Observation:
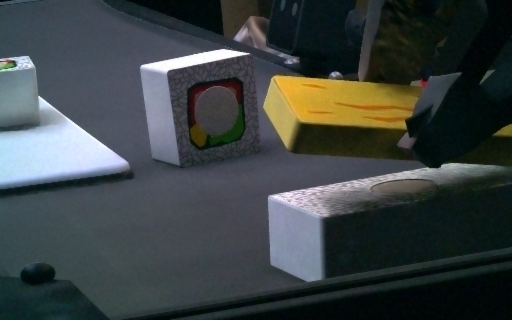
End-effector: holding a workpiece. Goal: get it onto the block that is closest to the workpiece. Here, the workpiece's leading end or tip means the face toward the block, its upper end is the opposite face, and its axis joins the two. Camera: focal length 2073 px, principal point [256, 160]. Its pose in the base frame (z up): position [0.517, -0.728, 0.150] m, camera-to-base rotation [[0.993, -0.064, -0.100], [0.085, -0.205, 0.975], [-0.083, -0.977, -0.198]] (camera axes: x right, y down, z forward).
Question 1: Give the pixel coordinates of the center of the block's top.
[403, 186]
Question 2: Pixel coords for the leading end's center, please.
[395, 137]
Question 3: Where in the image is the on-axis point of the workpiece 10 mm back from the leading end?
[405, 107]
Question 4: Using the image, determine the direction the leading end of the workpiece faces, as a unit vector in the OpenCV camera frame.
[-0.25, 0.83, 0.49]
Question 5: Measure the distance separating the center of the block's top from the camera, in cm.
59.9 cm
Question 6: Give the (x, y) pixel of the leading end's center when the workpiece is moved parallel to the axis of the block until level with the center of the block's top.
[398, 187]
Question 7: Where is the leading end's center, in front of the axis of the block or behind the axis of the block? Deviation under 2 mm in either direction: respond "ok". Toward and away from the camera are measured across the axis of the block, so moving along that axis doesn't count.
ok
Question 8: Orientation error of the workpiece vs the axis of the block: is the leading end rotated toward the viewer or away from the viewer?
Away
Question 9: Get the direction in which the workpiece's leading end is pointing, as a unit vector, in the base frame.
[-0.35, 0.28, -0.89]
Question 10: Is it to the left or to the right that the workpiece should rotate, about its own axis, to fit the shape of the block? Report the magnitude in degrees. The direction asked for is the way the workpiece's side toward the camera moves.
Right, 4°
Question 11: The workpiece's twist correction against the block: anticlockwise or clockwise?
The twist correction is anticlockwise.
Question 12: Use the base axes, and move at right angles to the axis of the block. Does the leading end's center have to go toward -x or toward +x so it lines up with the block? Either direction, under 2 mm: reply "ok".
ok
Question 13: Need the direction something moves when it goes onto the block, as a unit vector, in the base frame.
[0.00, 0.00, -1.00]
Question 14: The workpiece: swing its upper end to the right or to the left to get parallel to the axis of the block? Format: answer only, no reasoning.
Left
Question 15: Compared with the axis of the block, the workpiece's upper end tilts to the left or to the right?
Right
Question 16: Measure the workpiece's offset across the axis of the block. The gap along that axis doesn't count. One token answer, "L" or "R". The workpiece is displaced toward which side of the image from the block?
L
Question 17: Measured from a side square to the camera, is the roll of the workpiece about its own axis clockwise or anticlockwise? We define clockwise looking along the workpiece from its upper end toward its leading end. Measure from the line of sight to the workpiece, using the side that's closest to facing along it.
Anticlockwise
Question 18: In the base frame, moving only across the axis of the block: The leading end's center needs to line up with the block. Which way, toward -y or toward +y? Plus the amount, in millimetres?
+y, 1.0 mm
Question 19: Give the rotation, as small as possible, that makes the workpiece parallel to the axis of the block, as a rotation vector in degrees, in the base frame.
[-17, -21, 0]
